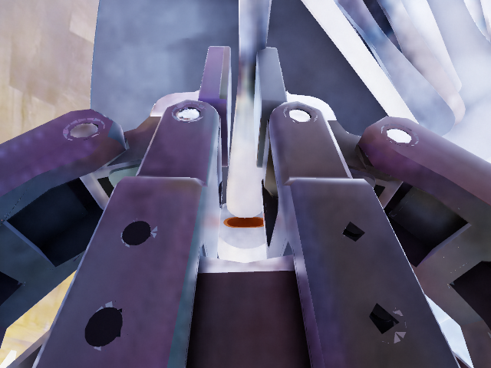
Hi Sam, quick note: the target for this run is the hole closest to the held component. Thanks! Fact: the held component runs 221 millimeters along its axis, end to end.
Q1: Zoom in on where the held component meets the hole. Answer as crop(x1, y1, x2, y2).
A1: crop(170, 100, 330, 260)
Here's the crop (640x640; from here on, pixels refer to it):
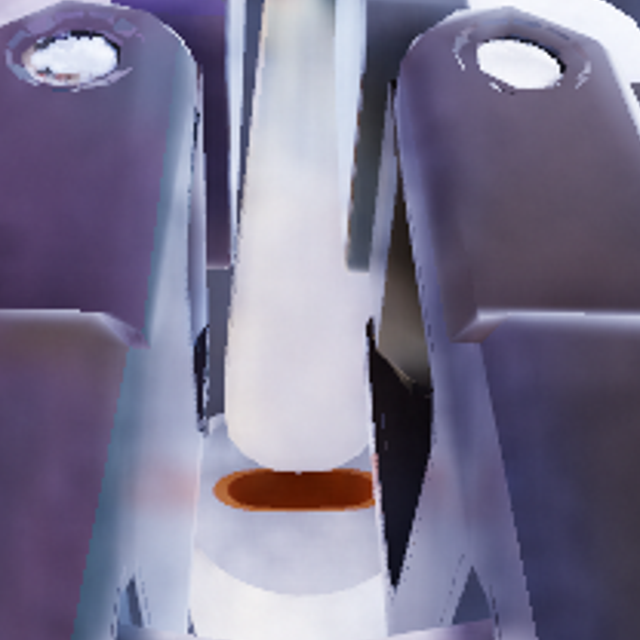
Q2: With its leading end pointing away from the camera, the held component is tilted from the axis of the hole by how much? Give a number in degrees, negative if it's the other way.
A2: 0
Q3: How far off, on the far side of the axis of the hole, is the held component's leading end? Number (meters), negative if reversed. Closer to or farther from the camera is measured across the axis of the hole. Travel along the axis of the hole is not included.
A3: -0.0018
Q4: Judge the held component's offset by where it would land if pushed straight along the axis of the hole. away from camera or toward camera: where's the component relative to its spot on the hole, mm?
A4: toward camera, 1.8 mm
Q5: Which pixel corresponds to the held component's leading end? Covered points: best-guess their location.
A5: (300, 467)
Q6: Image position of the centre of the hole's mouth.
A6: (302, 489)
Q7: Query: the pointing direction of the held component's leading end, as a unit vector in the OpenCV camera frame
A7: [-0.03, 0.70, 0.71]
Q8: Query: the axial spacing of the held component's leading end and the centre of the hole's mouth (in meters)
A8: 0.0078 m
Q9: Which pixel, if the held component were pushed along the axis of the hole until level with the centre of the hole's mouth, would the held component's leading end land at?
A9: (299, 499)
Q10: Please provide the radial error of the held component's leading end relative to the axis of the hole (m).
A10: 0.0019 m
